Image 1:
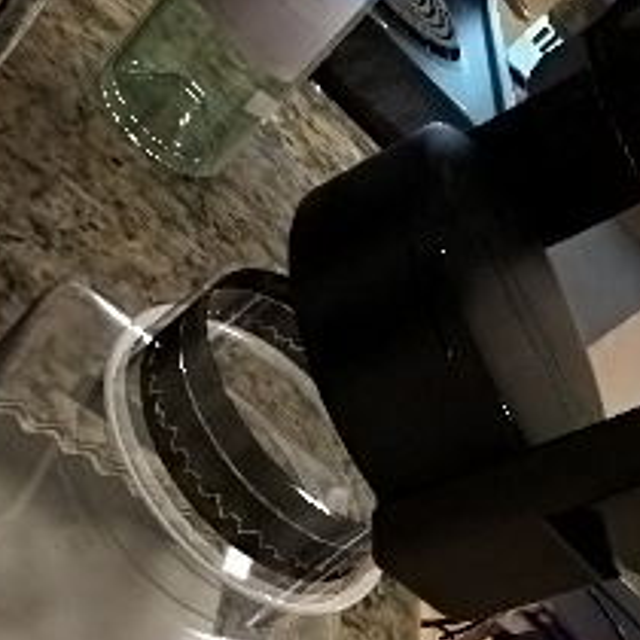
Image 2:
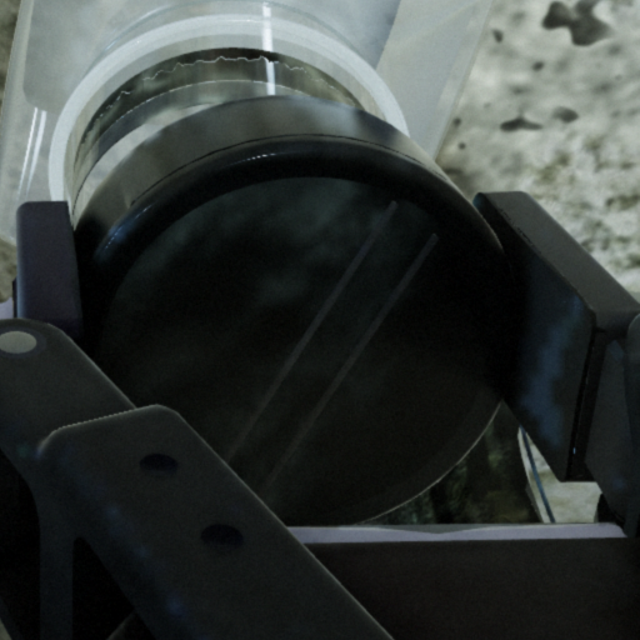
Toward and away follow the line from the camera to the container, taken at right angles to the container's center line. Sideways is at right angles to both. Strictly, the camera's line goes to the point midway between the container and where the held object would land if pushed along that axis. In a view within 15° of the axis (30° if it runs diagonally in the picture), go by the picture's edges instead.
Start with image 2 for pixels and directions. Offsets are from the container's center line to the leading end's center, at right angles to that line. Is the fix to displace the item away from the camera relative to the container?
Yes
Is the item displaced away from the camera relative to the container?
No
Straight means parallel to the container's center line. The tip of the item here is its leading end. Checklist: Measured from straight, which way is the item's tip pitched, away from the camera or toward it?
The tip is pitched 11° away from the camera.
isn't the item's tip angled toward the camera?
no
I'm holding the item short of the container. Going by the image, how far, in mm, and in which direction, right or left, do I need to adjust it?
4.5 mm, left
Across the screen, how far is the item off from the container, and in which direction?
4.5 mm to the right
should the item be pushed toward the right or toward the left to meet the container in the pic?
toward the left
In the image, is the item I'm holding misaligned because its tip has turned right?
No
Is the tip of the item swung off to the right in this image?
No.
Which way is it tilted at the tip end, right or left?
left
